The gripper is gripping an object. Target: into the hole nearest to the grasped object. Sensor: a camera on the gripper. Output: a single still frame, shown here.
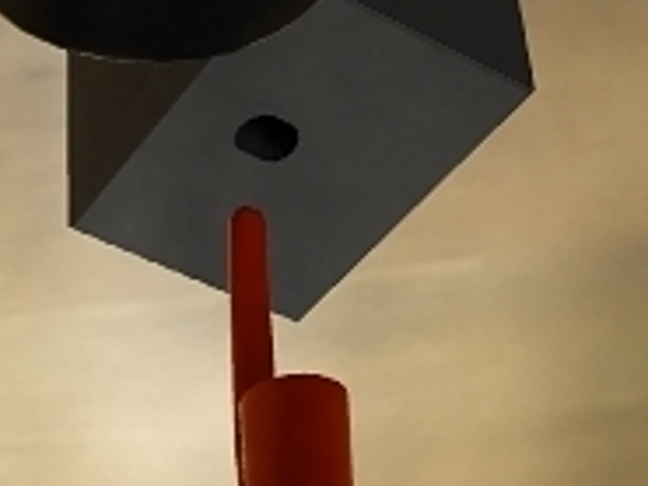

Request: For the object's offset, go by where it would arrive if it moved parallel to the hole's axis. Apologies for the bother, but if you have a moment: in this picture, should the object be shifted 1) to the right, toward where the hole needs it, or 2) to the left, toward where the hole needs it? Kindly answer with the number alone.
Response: 1
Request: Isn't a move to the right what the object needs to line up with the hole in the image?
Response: Yes
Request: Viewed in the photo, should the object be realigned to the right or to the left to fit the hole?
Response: Right
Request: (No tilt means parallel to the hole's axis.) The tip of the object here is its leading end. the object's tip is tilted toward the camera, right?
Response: yes
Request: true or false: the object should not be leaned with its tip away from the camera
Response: false
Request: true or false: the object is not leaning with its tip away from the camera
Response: true
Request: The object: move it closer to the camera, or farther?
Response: Closer
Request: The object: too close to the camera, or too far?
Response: Too far
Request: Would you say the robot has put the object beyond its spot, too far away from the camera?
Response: Yes
